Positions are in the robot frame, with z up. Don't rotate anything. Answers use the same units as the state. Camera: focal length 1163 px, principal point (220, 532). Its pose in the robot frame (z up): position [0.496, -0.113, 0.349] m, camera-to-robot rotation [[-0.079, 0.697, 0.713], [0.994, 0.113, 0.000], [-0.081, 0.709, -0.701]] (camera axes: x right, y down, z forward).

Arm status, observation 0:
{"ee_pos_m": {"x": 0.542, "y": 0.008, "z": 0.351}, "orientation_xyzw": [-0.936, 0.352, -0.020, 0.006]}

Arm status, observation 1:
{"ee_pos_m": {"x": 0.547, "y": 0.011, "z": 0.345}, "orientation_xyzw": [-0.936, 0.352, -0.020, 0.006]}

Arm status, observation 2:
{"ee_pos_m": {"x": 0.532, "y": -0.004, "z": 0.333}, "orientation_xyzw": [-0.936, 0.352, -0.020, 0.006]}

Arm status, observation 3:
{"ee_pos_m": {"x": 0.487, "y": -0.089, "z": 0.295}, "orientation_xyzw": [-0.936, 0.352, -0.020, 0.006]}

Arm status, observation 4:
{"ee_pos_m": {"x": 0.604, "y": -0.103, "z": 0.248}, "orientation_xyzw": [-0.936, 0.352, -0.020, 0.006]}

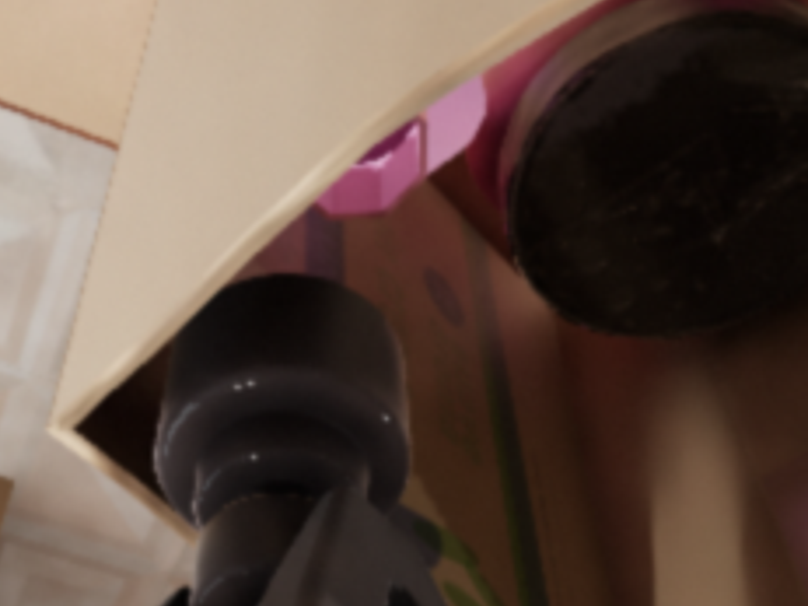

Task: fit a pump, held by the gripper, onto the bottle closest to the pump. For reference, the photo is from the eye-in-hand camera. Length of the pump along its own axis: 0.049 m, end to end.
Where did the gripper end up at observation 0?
{"x": 0.542, "y": 0.008, "z": 0.351}
